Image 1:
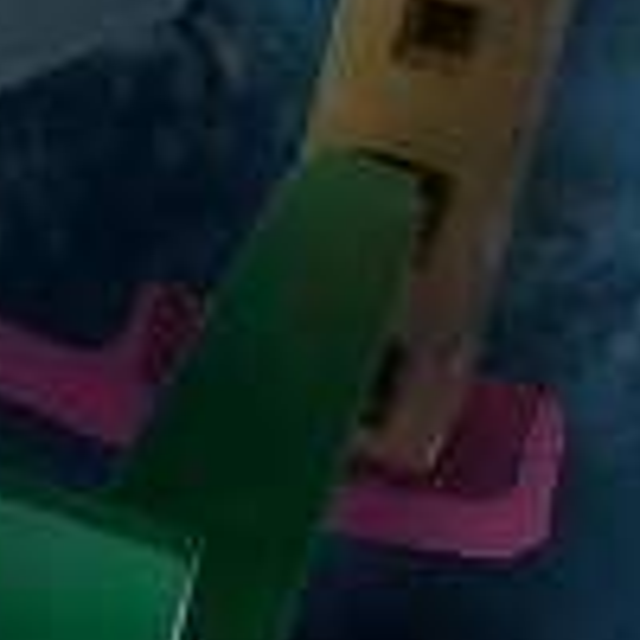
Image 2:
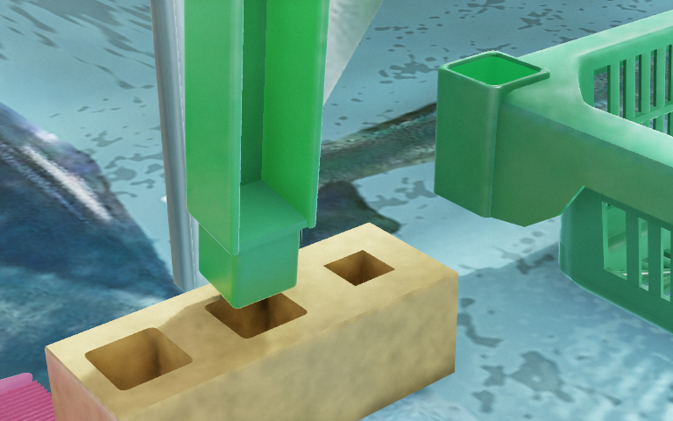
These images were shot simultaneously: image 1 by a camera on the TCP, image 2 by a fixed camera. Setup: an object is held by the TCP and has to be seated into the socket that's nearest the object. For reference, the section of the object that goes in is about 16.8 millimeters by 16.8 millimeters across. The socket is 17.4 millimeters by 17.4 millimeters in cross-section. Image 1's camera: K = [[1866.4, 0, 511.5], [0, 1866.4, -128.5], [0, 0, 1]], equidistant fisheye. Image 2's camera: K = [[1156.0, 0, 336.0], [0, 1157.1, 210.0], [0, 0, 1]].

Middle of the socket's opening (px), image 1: x=390, y=209
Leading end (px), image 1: x=358, y=205
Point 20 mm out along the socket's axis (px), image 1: x=355, y=243
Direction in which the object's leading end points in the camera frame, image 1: [0.06, -0.14, 0.99]
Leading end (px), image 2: x=247, y=280
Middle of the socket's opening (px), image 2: x=255, y=309
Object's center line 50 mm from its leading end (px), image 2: x=252, y=83
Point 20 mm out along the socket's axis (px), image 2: x=251, y=230
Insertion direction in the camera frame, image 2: [0.01, 0.89, 0.46]
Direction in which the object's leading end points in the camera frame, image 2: [-0.06, 0.82, 0.57]
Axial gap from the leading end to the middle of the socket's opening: 5.4 mm
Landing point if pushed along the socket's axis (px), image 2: x=248, y=300
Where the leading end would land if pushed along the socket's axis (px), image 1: x=367, y=196

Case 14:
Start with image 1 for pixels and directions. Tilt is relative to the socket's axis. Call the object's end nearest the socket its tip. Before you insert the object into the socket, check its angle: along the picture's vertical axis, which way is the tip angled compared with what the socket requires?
Up

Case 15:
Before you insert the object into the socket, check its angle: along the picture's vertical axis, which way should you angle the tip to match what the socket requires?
Down

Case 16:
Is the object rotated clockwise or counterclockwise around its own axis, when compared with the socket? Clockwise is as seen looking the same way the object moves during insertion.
Clockwise

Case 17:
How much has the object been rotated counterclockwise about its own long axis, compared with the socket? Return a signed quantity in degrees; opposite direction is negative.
-3

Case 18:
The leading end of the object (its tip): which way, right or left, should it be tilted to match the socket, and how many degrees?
Right, 8°

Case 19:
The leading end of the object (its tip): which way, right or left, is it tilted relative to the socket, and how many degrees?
Left, 8°

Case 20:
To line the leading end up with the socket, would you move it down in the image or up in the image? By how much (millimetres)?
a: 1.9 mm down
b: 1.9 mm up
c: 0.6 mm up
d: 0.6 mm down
a

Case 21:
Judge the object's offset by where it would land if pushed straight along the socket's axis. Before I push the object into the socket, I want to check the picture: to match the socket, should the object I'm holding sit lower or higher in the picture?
lower

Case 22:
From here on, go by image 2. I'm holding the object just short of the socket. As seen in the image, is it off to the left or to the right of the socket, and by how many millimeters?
To the left, 1.5 mm

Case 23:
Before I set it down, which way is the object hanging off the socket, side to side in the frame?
Left
